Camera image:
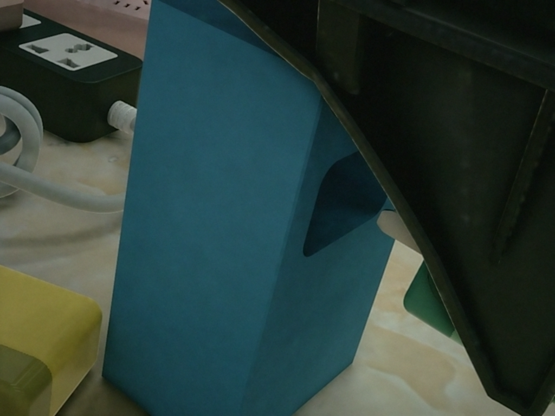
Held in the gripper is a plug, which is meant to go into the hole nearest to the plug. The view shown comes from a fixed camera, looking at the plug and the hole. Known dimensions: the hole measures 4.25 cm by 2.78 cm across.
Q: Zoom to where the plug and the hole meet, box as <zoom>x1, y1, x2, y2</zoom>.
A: <zoom>250, 70, 470, 290</zoom>
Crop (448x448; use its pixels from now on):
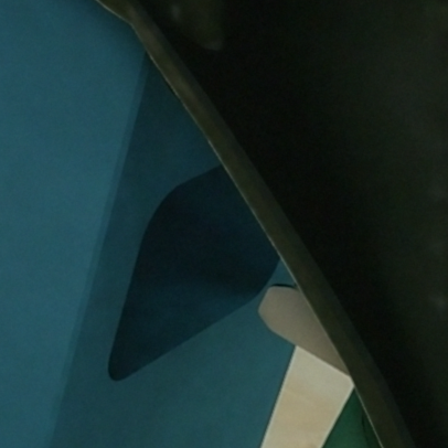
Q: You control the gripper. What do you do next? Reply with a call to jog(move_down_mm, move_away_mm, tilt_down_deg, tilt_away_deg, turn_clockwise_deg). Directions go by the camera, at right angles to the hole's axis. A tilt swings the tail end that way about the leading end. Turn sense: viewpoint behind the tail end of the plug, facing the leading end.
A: jog(-0.1, 0.1, -2, -8, -7)
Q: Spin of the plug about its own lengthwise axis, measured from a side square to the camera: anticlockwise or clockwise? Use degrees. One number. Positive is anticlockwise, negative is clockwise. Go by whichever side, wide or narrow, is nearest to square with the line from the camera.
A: 23
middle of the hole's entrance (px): (218, 247)
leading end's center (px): (282, 283)
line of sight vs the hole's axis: 69°
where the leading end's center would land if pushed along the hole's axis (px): (218, 248)
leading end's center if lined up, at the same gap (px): (283, 282)
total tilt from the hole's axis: 8°
